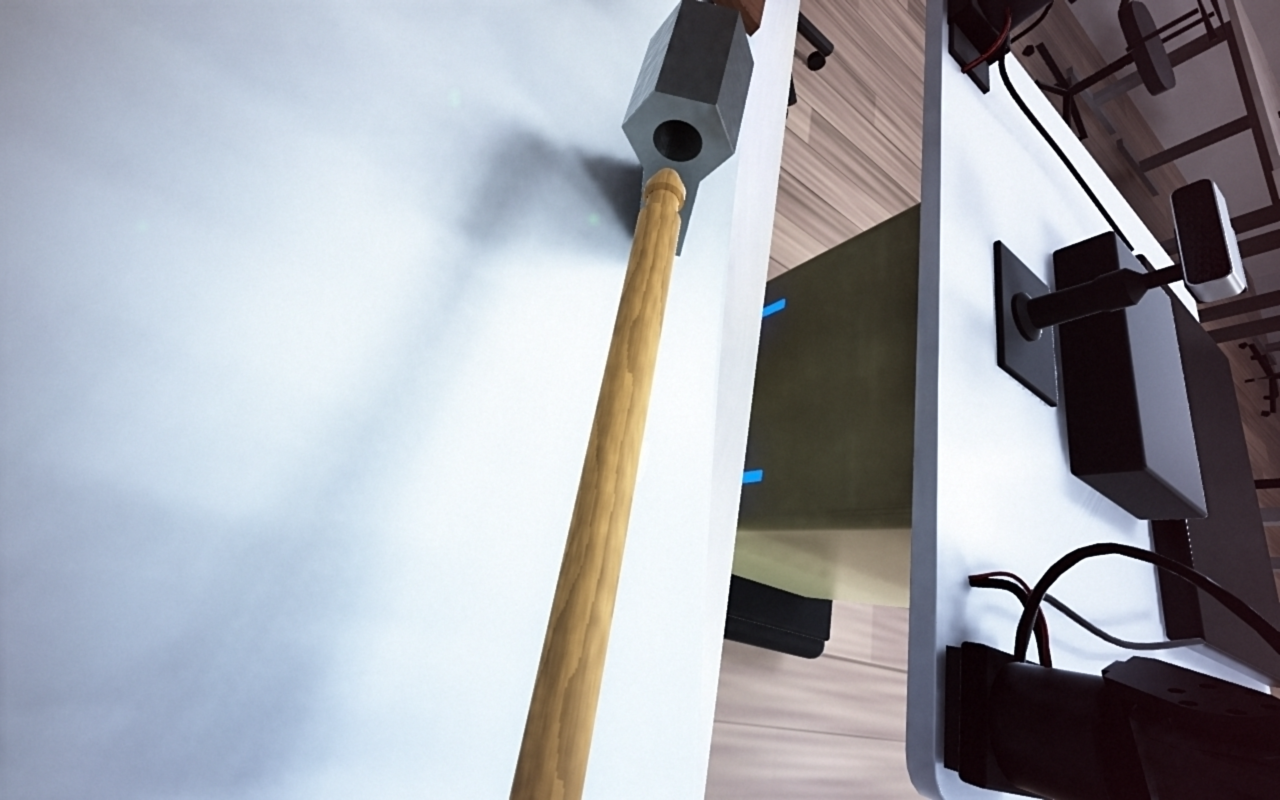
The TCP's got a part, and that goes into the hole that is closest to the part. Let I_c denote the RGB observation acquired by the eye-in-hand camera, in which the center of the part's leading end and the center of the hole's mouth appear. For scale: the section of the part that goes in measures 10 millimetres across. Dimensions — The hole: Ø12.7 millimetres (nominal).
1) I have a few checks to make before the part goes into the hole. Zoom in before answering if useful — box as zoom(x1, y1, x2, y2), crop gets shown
zoom(590, 50, 810, 270)
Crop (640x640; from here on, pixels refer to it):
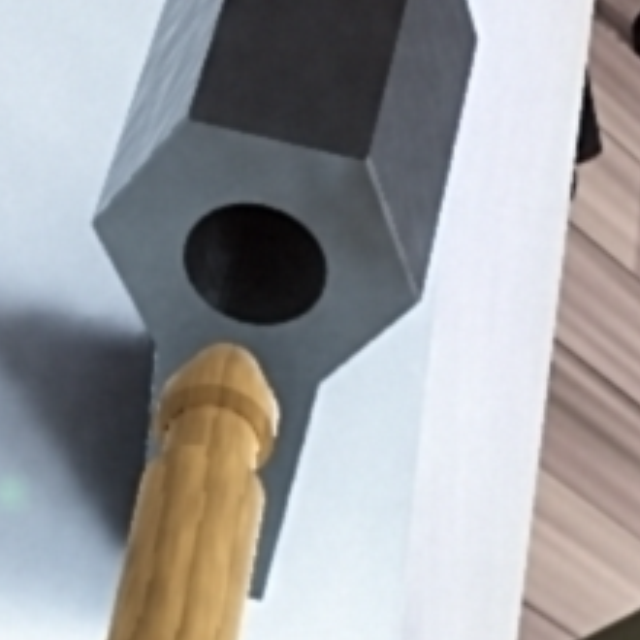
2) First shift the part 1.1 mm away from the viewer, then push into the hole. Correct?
No. That move goes the wrong way. Tilt the part's rear end 3 degrees to the left and 6 degrees away from the viewer, pivoting on its leading end. Move the part 1.1 mm toward the viewer. Then slide it straight in.
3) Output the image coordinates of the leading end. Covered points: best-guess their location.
(226, 370)
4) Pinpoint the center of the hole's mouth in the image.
(254, 266)
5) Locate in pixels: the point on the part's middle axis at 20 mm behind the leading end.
(192, 543)
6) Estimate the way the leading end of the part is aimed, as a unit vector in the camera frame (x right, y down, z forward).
[0.16, -0.87, 0.47]
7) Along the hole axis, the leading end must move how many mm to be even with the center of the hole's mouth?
11.0 mm
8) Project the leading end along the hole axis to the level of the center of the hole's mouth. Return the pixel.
(252, 276)
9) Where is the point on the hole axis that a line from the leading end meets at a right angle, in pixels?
(228, 361)
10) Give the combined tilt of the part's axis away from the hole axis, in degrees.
7 degrees
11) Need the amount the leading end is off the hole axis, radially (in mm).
1.1 mm
